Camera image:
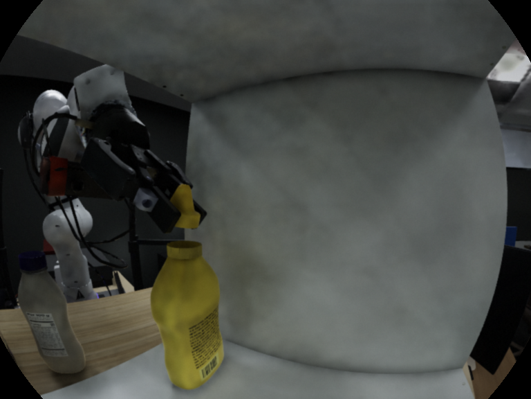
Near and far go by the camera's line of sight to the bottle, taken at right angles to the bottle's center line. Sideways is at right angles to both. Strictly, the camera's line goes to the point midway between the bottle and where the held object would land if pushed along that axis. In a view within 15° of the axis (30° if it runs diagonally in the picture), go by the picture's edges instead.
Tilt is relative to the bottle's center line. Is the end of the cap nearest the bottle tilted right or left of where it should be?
left

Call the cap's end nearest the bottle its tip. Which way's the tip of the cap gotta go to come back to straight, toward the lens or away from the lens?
Toward

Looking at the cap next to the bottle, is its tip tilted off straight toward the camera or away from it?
Its tip is tilted off away from the camera.

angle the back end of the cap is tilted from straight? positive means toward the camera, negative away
+5°

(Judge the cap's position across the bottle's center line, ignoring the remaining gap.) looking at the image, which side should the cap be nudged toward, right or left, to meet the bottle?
right
